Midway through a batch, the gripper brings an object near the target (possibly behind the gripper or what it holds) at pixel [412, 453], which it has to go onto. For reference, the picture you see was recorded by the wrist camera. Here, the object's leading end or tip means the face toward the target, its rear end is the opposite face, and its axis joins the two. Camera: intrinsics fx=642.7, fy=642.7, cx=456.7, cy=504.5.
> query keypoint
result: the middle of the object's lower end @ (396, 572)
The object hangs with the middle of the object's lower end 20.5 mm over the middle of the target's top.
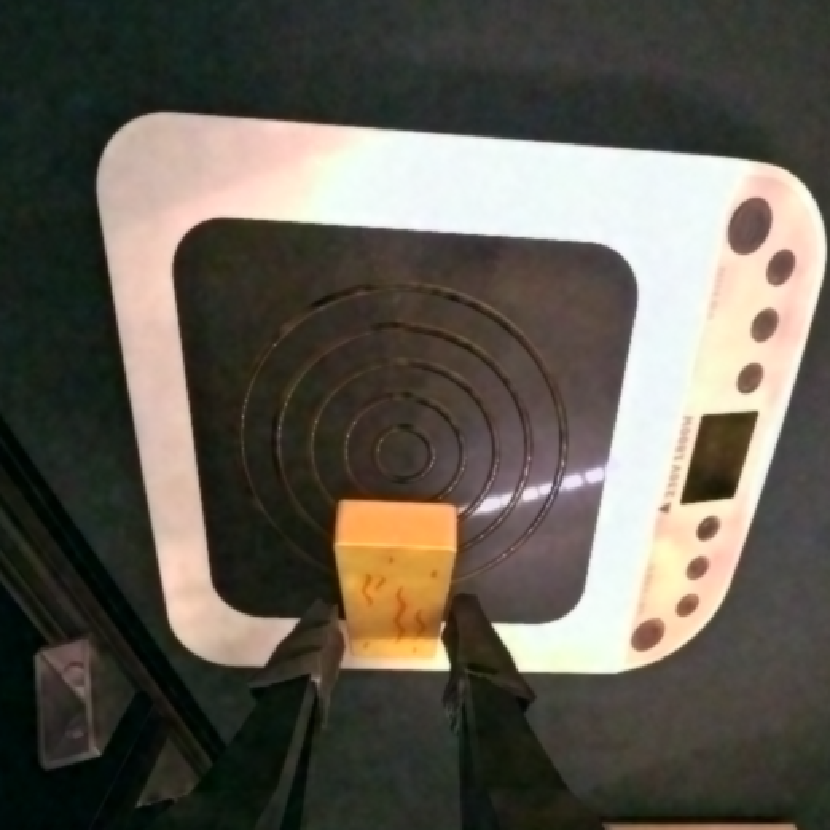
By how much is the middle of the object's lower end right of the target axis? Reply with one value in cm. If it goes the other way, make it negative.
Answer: -0.23
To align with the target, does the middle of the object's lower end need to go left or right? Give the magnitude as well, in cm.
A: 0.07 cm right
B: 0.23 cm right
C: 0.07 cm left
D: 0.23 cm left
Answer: B
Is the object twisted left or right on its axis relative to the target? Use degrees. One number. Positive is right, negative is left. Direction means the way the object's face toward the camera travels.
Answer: 1
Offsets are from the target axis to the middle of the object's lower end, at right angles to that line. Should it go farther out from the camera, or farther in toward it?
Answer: Farther in toward the camera, 25.1 mm.
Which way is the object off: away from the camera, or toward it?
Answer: away
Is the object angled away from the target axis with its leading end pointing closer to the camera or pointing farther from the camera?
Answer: closer
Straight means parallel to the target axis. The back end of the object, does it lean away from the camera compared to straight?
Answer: Yes
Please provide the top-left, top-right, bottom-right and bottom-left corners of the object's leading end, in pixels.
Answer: (337, 495), (457, 500), (436, 623), (354, 621)
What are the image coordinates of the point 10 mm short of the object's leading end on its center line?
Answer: (394, 608)
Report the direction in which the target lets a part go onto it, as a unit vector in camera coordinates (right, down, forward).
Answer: [-0.05, -0.46, 0.89]
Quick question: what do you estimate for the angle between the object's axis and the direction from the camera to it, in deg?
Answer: 66°
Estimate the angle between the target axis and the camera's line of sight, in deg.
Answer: 23°
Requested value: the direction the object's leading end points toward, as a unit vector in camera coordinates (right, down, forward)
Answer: [0.00, -0.86, 0.51]
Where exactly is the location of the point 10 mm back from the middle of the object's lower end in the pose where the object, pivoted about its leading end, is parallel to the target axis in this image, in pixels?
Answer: (394, 594)
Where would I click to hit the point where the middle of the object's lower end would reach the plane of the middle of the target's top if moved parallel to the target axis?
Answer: (399, 533)
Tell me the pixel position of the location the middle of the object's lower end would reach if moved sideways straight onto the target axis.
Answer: (410, 486)
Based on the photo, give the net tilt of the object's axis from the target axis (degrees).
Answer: 32°
